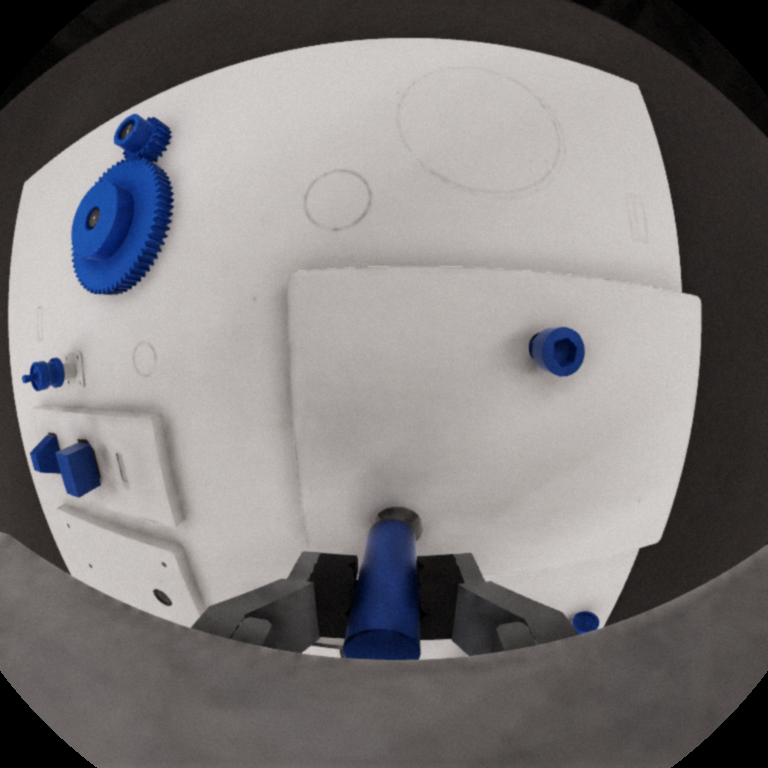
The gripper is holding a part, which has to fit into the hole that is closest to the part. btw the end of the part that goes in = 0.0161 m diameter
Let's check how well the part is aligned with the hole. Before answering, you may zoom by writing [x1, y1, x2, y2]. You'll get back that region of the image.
[290, 470, 520, 700]
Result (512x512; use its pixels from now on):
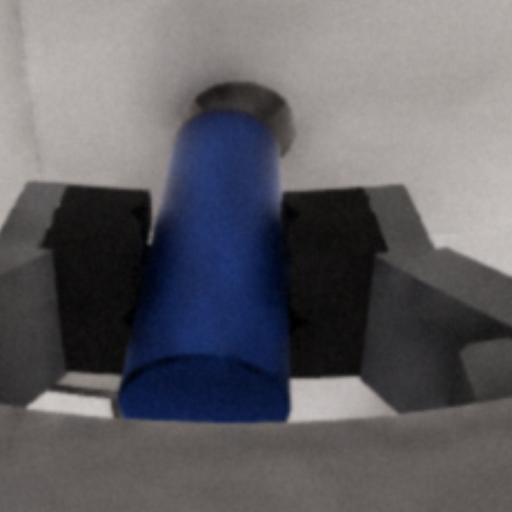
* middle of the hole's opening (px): (238, 129)
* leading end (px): (225, 152)
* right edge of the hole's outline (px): (295, 131)
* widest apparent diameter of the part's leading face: 108 px
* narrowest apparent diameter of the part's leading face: 89 px
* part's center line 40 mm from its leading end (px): (211, 339)
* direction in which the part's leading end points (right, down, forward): [0.06, -0.07, 1.00]
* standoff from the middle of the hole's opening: 1.6 mm
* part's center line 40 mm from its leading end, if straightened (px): (210, 360)
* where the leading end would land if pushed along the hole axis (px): (226, 146)

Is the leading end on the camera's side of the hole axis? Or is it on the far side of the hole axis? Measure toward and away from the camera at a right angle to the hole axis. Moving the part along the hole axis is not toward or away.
far side

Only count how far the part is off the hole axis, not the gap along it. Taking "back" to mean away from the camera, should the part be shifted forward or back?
forward

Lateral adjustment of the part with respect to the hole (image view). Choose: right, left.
Right

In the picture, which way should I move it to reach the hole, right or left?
right

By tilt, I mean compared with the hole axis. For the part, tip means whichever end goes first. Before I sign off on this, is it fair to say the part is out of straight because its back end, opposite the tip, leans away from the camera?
No

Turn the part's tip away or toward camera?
toward
